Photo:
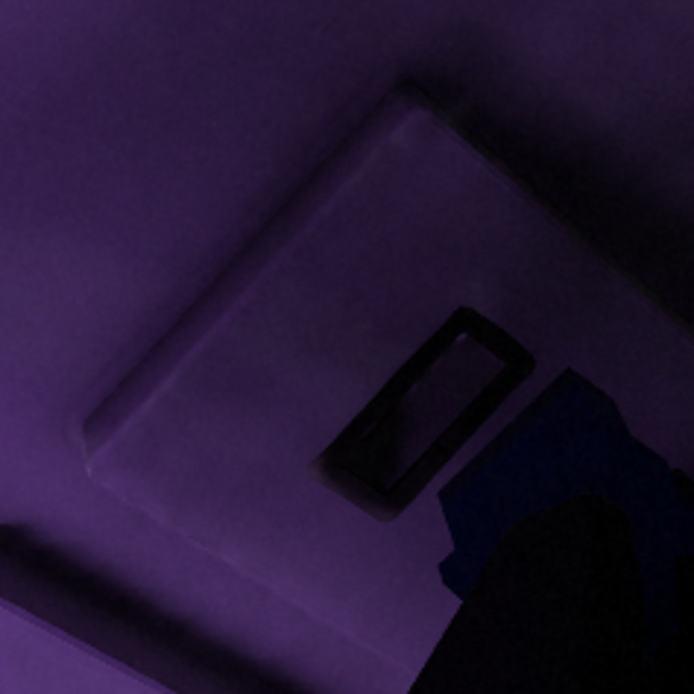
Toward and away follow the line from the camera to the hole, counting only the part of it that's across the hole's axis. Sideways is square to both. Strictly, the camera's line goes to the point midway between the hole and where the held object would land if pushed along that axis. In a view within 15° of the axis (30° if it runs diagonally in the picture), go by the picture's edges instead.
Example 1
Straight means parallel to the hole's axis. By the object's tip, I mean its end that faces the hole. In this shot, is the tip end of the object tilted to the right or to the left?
It's tilted to the right.

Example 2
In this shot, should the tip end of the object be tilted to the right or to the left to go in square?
It should be tilted to the left.

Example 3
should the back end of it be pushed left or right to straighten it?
right

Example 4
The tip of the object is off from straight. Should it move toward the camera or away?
away

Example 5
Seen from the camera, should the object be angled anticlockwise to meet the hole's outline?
No

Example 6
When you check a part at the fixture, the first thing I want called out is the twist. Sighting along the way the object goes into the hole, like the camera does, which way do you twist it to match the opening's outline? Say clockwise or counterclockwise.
clockwise

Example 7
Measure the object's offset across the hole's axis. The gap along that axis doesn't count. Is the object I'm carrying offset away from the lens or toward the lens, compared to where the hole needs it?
It's offset toward the lens.

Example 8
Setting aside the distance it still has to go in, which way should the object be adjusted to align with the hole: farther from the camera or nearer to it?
Farther

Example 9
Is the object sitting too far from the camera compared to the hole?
No

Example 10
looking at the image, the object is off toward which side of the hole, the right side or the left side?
the right side

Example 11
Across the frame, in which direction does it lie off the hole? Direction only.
right

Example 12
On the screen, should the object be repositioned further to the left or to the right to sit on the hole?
It should be repositioned further to the left.
